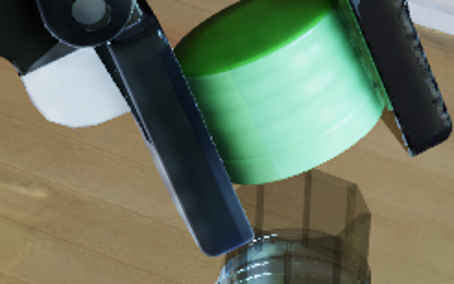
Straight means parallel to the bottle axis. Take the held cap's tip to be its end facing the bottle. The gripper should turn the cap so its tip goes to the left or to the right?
So the tip goes to the left.

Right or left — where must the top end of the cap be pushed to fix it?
It must be pushed to the right.

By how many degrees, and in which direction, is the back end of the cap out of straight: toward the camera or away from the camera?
8°, away from the camera

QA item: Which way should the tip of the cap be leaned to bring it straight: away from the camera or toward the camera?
The tip should be leaned 8° away from the camera.

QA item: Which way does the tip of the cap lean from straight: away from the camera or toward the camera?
The tip leans 8° toward the camera.
